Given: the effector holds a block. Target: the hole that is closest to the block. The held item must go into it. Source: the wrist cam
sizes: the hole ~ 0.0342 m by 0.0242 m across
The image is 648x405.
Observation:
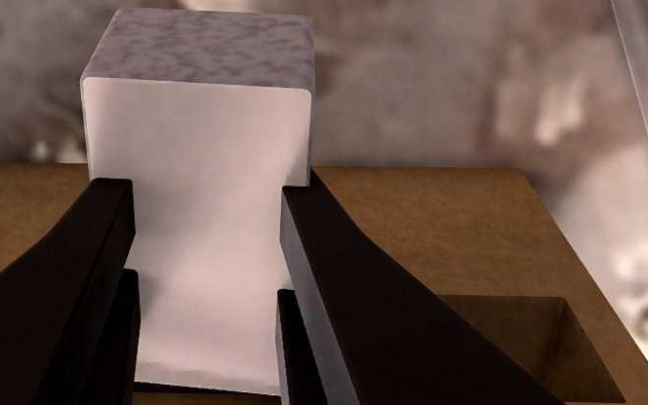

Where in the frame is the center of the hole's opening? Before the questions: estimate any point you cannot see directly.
(206, 337)
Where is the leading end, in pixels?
(208, 337)
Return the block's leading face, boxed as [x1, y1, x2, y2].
[109, 284, 295, 398]
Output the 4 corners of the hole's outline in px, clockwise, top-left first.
(124, 289), (295, 292), (306, 396), (101, 391)
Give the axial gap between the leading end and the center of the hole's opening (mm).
5
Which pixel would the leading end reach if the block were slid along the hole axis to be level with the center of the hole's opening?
(208, 361)
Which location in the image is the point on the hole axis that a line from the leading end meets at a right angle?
(206, 314)
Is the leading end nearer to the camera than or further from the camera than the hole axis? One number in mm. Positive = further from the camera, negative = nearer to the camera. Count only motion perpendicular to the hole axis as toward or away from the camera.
-5
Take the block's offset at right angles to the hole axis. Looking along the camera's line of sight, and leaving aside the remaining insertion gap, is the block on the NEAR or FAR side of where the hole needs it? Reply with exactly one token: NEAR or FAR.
NEAR
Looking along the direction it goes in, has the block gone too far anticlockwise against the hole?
No
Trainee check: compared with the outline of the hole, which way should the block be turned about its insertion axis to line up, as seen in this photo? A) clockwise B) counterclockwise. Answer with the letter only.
B
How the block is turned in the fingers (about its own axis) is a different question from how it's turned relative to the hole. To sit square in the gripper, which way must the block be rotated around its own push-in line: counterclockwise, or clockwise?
It must be rotated counterclockwise, by 6 degrees.
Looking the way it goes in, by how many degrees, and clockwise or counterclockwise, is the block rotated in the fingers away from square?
It's rotated 6° clockwise away from square.
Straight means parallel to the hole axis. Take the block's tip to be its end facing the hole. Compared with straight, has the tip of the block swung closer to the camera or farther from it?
farther
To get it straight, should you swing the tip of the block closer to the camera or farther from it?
closer
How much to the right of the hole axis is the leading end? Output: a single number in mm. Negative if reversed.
0
